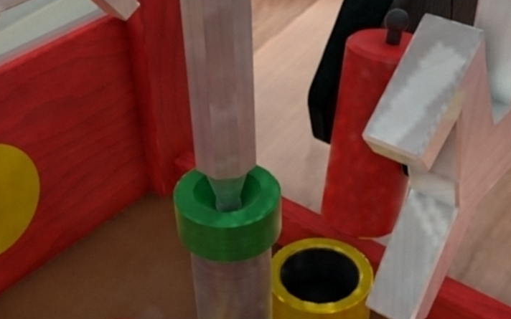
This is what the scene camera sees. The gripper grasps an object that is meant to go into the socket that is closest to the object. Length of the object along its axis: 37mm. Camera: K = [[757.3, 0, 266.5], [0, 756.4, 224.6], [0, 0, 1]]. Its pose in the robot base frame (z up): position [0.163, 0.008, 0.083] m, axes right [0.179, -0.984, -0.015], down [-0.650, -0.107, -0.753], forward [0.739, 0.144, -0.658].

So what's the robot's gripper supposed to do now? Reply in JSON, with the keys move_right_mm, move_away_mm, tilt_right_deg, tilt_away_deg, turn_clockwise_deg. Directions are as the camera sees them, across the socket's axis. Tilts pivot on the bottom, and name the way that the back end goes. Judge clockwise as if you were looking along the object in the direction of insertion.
{"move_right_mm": -6.5, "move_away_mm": -0.3, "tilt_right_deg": -5, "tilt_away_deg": -9, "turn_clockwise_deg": 0}

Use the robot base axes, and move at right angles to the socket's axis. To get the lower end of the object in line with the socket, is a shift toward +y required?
Yes

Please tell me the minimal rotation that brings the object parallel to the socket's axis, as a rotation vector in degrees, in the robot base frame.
[-5, -9, 0]

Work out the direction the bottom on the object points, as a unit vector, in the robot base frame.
[-0.16, 0.08, -0.98]

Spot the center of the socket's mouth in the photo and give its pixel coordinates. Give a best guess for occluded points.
(319, 272)

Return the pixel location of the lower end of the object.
(359, 218)

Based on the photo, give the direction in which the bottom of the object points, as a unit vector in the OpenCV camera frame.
[-0.09, 0.83, 0.55]

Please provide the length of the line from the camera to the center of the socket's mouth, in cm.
14.3 cm

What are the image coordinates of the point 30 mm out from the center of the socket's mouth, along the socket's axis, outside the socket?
(325, 141)

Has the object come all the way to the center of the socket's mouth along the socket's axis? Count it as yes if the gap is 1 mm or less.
No

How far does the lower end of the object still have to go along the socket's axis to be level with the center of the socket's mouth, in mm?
13.8 mm

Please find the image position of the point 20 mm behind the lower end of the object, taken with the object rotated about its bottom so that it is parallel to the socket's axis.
(367, 122)

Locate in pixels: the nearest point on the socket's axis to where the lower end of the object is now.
(322, 217)

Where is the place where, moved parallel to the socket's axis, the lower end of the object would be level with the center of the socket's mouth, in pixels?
(354, 274)
